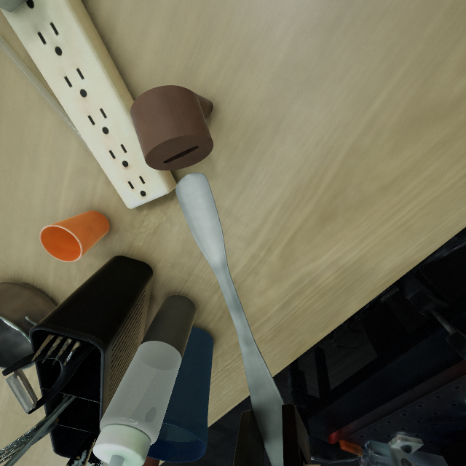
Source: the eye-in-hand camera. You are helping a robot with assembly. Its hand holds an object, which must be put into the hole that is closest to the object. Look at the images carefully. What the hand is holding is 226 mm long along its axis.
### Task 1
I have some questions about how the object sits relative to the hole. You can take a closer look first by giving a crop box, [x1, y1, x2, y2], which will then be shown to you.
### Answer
[30, 40, 260, 270]
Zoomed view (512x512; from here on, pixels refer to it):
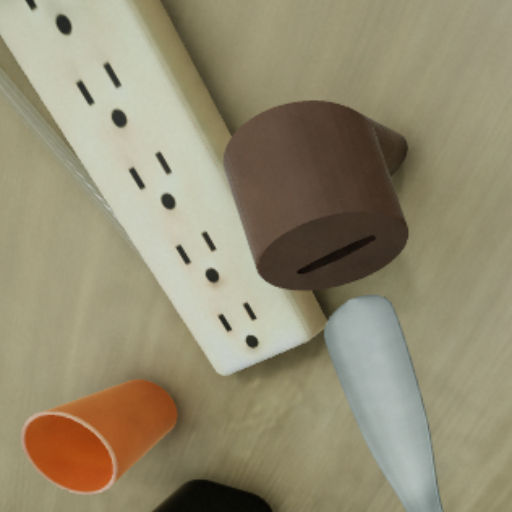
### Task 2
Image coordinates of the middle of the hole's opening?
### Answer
(336, 255)
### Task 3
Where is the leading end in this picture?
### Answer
(351, 300)
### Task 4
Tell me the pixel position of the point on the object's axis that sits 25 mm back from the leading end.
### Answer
(380, 382)
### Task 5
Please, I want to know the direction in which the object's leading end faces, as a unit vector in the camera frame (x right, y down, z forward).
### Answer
[-0.34, -0.94, 0.08]
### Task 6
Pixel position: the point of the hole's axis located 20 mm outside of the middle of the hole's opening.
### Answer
(357, 320)
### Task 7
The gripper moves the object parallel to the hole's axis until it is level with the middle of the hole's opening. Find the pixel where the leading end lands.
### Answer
(334, 249)
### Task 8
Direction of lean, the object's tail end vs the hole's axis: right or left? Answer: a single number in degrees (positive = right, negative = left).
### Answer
1
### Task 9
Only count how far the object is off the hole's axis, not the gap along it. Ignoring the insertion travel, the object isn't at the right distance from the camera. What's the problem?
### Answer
It's too close to the camera.
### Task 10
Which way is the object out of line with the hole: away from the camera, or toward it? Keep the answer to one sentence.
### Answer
It is out of line toward the camera.
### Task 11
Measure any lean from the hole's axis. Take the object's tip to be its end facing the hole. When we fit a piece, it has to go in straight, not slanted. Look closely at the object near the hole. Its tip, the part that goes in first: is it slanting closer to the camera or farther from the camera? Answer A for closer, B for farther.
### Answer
B
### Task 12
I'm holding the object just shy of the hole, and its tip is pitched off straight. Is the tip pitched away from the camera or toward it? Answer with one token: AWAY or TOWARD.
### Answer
AWAY
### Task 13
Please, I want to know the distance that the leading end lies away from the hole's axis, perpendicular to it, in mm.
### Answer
4.1
